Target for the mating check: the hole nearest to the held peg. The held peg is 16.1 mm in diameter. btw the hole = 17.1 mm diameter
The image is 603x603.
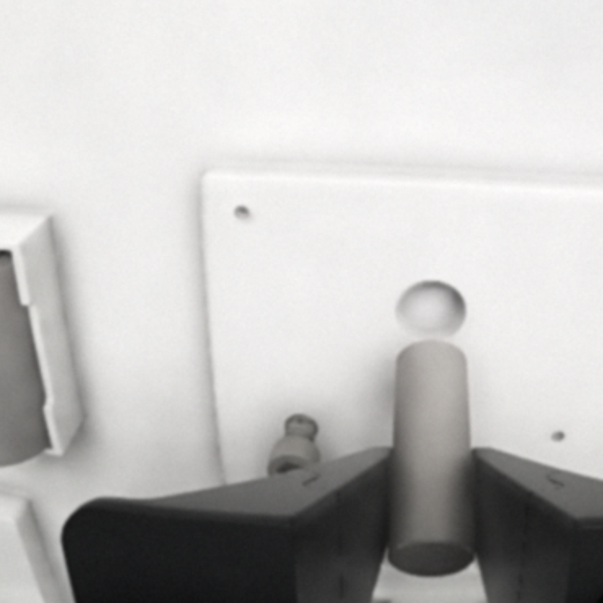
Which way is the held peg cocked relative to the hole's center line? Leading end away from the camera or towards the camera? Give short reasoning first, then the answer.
If it were straight, the held peg would be seen about 33° from end-on
It's seen about 49° from end-on
Its tail end leans 49 - 33 = 16° away from the camera, so its leading end points towards the camera
Answer: towards

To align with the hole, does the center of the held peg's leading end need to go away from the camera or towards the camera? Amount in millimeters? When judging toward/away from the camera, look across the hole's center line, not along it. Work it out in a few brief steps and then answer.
Leading end at (431, 362), hole at (430, 312)
Gap along the axis ≈ 17.1 mm
Pushed straight in, it lands at (429, 324)
Its miss has a component of 11.8 px away from the camera
Scale that way ≈ 3.56 px/mm
Offset = 11.8 / 3.56 = 3.3 mm
Answer: 3.3 mm towards
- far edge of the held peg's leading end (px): (432, 384)
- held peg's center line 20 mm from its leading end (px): (431, 434)
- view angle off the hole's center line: 29 degrees
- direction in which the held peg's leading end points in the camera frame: [0.07, -0.62, 0.78]
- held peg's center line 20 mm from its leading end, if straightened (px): (433, 415)
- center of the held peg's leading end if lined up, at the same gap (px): (432, 349)
